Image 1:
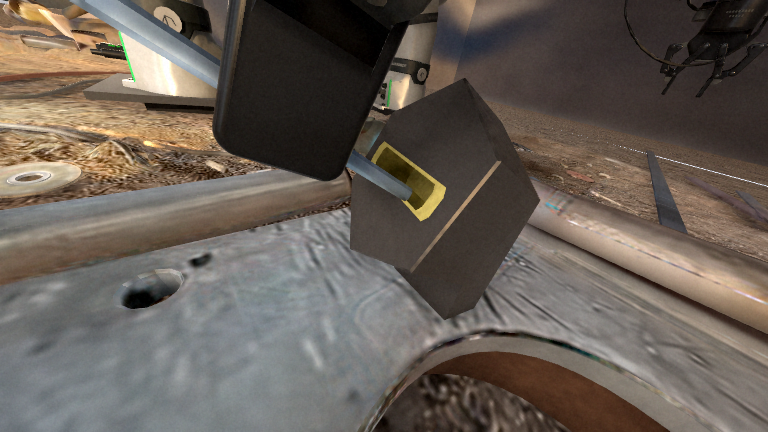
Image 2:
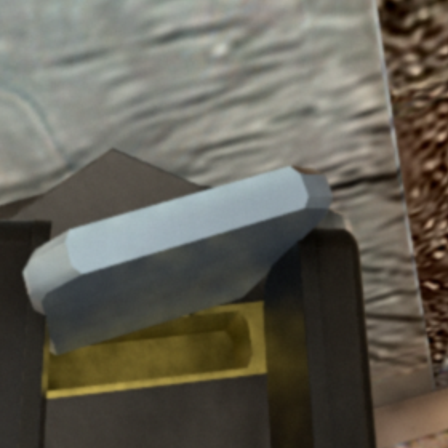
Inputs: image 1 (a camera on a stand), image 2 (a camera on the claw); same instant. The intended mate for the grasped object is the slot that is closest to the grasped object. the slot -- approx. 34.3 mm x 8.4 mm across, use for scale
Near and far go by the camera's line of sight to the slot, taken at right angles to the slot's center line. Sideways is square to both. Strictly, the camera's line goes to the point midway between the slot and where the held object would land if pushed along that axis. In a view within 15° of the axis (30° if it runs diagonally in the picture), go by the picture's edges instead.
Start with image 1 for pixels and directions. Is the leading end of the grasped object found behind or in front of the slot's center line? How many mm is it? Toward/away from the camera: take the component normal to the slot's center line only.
behind, 3 mm
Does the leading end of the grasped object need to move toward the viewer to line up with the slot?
yes
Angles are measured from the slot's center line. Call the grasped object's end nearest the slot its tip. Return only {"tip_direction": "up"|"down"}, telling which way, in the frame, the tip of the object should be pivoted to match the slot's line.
{"tip_direction": "up"}
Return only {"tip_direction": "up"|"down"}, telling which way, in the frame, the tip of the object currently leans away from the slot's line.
{"tip_direction": "down"}
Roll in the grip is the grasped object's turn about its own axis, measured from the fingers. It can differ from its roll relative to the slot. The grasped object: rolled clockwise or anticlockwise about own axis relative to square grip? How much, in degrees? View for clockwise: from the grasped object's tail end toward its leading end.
anticlockwise, 18.1°
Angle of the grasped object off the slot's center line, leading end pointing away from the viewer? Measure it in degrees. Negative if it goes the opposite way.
1.1
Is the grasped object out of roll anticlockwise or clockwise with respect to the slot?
anticlockwise
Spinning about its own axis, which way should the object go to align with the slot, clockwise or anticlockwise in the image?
It should go clockwise.
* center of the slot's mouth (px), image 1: (399, 173)
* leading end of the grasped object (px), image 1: (383, 181)
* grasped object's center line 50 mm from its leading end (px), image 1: (197, 64)
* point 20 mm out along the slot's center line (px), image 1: (344, 141)
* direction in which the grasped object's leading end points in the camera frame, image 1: [0.71, 0.35, 0.60]
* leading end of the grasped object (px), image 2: (147, 312)
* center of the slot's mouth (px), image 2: (134, 351)
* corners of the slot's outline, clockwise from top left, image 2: (12, 335), (246, 309), (254, 367), (16, 394)
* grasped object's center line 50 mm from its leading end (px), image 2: (176, 247)
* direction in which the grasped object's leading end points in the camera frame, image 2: [-0.09, 0.32, 0.94]
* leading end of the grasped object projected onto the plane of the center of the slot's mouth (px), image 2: (146, 314)
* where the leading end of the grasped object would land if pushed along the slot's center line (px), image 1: (387, 183)
